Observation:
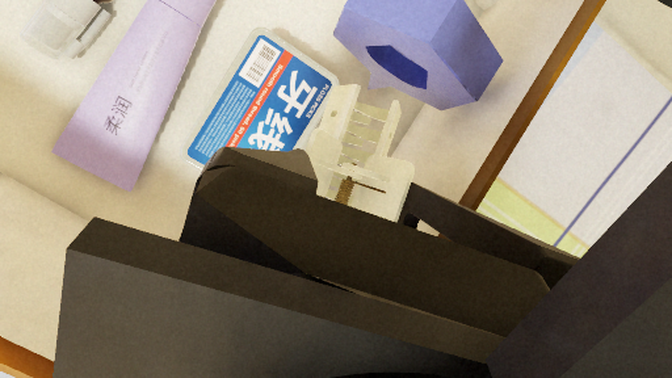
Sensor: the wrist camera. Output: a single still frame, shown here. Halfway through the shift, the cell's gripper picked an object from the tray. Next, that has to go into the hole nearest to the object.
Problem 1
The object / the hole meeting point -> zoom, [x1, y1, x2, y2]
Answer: [250, 0, 510, 260]
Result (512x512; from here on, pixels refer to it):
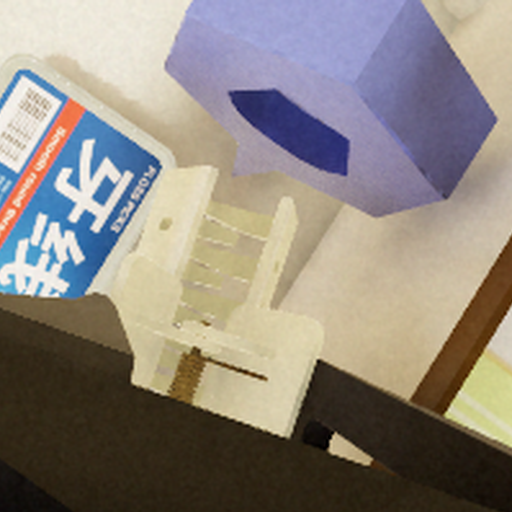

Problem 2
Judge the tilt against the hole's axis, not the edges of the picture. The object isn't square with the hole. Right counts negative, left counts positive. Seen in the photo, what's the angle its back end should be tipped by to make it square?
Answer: 13°

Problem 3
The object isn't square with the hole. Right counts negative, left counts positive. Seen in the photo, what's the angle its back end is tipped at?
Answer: -13°

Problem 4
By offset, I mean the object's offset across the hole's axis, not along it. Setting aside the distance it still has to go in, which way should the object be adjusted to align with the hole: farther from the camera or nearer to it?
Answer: Farther
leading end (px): [237, 191]
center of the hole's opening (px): [293, 130]
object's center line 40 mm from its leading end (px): [178, 360]
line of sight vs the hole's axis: 72 deg
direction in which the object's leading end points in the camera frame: [0.33, -0.94, 0.00]
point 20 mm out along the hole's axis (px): [247, 203]
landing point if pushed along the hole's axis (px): [286, 113]
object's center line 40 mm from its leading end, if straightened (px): [142, 342]
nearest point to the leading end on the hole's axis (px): [246, 205]
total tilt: 13 deg
